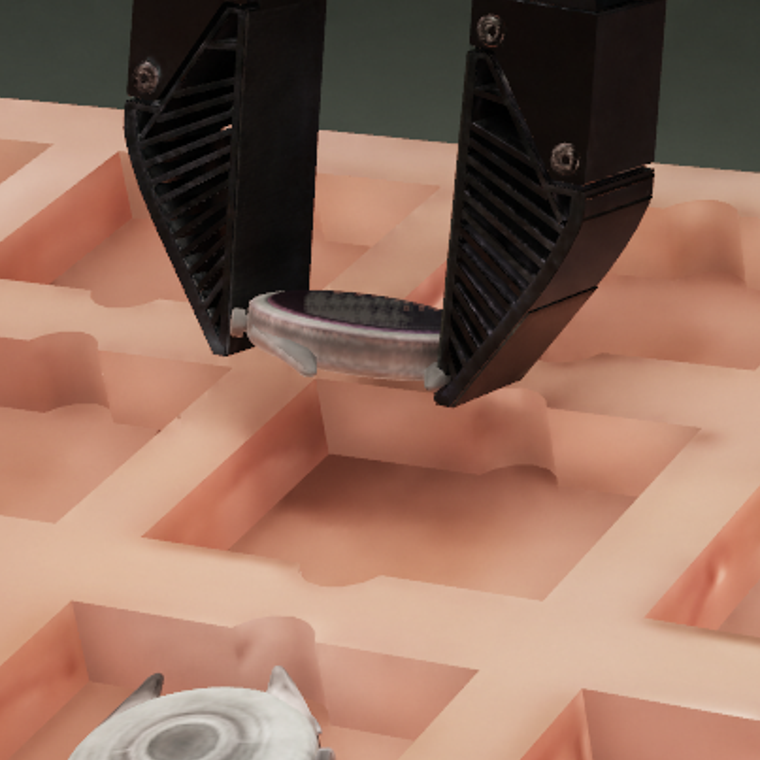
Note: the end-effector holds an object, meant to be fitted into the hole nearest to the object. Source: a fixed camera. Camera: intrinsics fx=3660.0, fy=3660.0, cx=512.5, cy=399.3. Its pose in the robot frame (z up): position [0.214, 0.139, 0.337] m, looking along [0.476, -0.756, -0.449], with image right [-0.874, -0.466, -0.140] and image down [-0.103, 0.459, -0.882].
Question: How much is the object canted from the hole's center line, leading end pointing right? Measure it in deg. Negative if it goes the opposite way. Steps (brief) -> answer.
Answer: Leading end at [360, 366]
10 mm back along its center line: [367, 311]
If it were straight, that would be at [351, 316]
The difference has a component of 16.9 px right
At about 5.67 px/mm, that's 16.9 / 5.67 = 3.0 mm
Its top leans asin(3.0 / 10) = 17° that way, so its leading end points left
Final answer: -17
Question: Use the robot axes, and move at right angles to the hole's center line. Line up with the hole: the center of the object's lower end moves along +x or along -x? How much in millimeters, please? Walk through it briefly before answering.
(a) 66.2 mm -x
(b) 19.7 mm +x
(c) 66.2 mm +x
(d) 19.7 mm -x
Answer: Move right ≈ 7.2 mm, along [-0.83, -0.56, 0.00]
Move farther from the camera ≈ -24.5 mm, along [0.56, -0.83, 0.00]
x: 7.2 × -0.83 + -24.5 × 0.56 = -19.7 mm
Final answer: d
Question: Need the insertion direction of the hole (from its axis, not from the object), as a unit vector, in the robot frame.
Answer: [0.00, 0.00, -1.00]
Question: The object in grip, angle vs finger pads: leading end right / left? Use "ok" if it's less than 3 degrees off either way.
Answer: ok
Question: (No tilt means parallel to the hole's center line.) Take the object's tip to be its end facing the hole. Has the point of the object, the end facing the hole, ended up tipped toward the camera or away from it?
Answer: Toward the camera
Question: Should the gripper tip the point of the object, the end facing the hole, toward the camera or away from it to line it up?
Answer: Away from it
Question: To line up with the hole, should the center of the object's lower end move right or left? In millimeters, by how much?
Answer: right, 7.2 mm
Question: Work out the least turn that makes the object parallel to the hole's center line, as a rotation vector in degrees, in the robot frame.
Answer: [-22, 6, 0]
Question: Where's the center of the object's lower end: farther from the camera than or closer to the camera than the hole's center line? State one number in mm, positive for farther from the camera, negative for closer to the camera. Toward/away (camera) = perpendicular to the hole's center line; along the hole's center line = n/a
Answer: 24.5
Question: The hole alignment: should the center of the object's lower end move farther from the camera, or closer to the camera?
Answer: closer
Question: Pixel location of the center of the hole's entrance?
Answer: [423, 485]
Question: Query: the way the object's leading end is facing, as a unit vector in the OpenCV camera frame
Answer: [-0.14, 0.97, 0.18]
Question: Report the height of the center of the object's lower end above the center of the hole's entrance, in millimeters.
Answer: 12.7 mm
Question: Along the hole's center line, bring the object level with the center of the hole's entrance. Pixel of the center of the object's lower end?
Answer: [371, 429]
